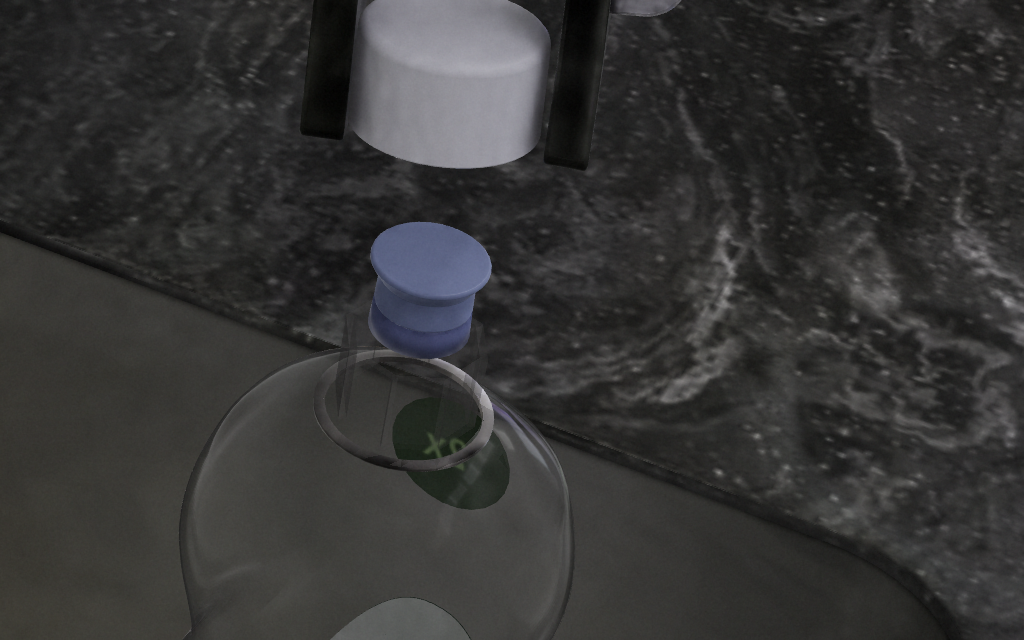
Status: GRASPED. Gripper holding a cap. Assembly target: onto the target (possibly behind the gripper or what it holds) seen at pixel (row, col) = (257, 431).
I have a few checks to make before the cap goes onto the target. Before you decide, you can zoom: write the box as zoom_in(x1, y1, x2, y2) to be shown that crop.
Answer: zoom_in(220, 0, 600, 380)
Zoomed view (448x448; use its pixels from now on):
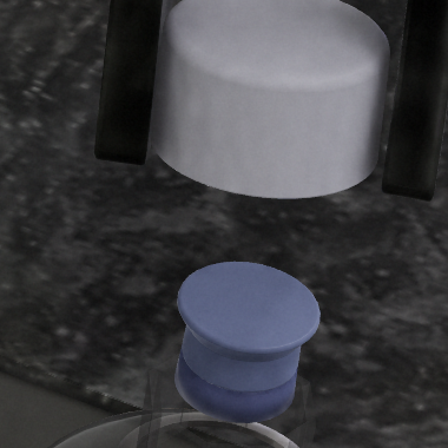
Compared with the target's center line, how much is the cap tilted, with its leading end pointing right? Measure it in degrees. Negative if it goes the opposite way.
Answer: +3
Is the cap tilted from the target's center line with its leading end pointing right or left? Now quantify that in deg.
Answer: 3° right
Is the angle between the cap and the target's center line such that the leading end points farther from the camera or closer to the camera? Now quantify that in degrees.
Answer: 8° closer
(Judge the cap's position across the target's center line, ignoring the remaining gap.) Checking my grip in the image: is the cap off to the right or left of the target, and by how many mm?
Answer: Left, 2.0 mm
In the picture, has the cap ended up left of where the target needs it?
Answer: Yes
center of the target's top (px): (249, 303)
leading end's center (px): (263, 145)
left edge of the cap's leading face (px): (149, 130)
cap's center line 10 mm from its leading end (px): (271, 80)
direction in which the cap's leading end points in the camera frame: [-0.12, 0.86, 0.50]
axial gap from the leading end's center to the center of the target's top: 27.3 mm
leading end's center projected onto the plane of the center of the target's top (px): (235, 300)
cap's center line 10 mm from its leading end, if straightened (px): (274, 86)
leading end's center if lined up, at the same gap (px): (278, 148)
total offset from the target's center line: 2.0 mm
